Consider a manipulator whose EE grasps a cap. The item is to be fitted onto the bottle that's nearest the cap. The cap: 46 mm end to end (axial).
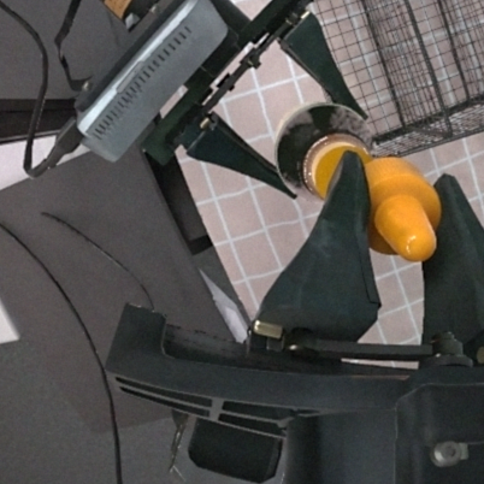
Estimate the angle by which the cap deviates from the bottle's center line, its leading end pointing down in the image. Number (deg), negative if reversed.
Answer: -7
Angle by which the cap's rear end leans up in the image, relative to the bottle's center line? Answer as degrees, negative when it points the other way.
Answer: -7
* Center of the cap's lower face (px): (387, 197)
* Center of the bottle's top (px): (346, 176)
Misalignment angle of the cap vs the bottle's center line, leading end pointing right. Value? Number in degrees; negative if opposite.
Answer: 3
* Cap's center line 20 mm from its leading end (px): (399, 217)
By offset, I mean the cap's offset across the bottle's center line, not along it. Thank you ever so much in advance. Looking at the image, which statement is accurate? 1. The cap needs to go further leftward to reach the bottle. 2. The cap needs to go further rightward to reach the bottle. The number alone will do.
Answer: 1
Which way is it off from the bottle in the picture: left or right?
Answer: Right
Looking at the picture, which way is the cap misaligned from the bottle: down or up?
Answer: Down
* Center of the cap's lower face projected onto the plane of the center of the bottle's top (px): (375, 188)
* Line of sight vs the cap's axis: 22°
